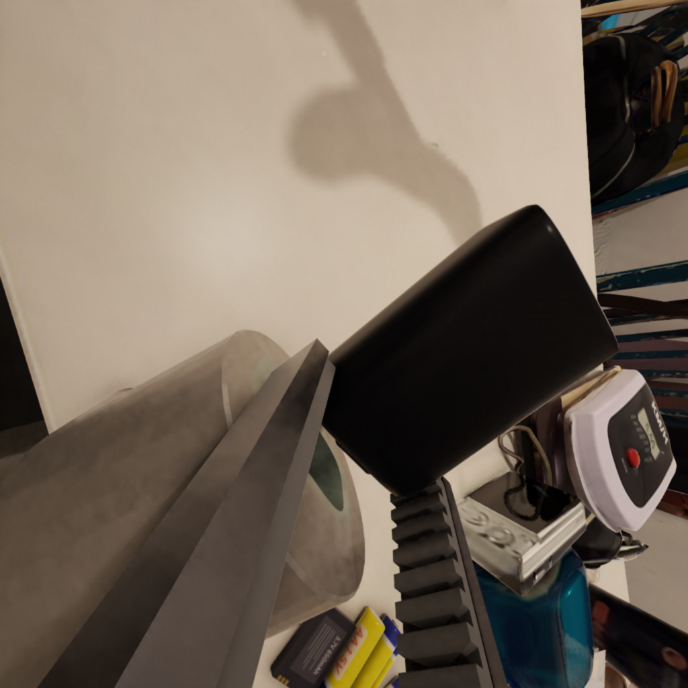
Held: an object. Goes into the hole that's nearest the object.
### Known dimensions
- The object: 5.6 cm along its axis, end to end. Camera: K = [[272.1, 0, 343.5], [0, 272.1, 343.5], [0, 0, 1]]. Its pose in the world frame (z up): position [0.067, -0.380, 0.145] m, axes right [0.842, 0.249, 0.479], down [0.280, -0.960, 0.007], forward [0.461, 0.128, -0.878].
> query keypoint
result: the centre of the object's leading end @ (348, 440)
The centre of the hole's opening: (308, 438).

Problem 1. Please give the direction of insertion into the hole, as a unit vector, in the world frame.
[-0.59, -0.66, -0.47]
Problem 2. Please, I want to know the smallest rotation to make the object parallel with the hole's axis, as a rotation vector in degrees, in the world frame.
[3, 5, -11]
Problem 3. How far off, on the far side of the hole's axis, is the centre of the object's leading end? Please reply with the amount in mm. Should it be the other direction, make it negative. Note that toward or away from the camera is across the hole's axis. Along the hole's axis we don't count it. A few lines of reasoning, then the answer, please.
Leading end at (348, 440), hole at (308, 438)
Gap along the axis ≈ 10.7 mm
Pushed straight in, it lands at (307, 461)
Its miss has a component of 9.5 px to the near side
Scale that way ≈ 1.36 px/mm
Offset = 9.5 / 1.36 = 7.0 mm
Final answer: -7.0
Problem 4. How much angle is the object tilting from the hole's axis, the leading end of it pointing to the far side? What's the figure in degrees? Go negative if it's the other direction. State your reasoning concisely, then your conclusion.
If it were straight, the object would be seen about 79° from end-on
It's seen about 72° from end-on
Its back end leans 79 - 72 = 7° to the near side, so its leading end points to the far side
Final answer: 7
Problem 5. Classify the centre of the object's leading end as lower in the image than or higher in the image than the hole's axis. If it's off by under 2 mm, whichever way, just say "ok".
lower
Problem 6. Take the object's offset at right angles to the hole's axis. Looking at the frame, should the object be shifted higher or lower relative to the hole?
Higher
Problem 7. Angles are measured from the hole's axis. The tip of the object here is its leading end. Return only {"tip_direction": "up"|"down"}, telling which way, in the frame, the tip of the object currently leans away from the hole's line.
{"tip_direction": "down"}
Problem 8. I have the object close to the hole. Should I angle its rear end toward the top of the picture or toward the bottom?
Bottom
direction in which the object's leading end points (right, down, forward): [-0.77, 0.63, 0.12]
